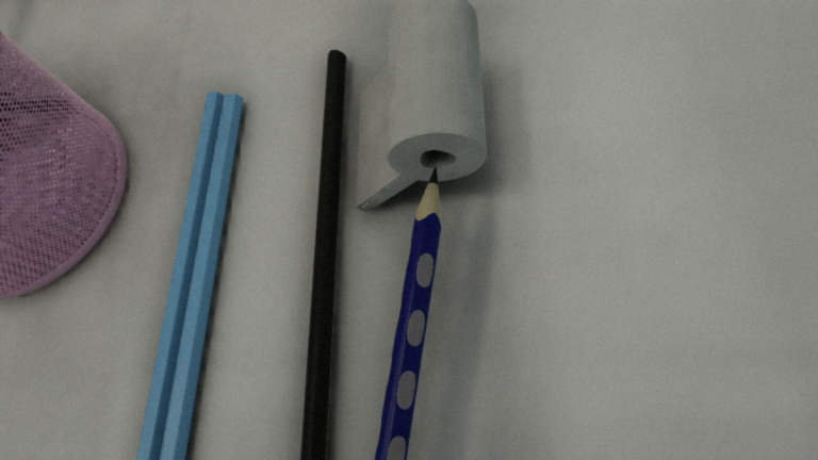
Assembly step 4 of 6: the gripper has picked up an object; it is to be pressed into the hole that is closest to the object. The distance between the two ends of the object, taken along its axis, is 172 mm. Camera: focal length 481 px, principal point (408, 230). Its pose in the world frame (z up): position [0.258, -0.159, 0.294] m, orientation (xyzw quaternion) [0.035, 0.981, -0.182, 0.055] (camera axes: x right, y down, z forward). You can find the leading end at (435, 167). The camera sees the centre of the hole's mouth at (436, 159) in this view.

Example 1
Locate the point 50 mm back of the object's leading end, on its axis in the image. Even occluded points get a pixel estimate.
(404, 363)
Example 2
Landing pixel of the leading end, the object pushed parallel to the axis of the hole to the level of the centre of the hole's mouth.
(435, 158)
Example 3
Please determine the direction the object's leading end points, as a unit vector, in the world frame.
[-0.22, -0.97, 0.06]
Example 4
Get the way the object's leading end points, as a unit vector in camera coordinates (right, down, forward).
[0.16, -0.95, 0.27]
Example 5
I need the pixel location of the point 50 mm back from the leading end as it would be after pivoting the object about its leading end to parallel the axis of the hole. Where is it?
(441, 366)
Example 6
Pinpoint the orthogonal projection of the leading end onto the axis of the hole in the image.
(436, 168)
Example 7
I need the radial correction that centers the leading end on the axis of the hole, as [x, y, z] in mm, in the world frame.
[-0.3, 0.0, -0.3]
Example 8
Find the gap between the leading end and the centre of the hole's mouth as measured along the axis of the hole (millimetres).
2.6 mm
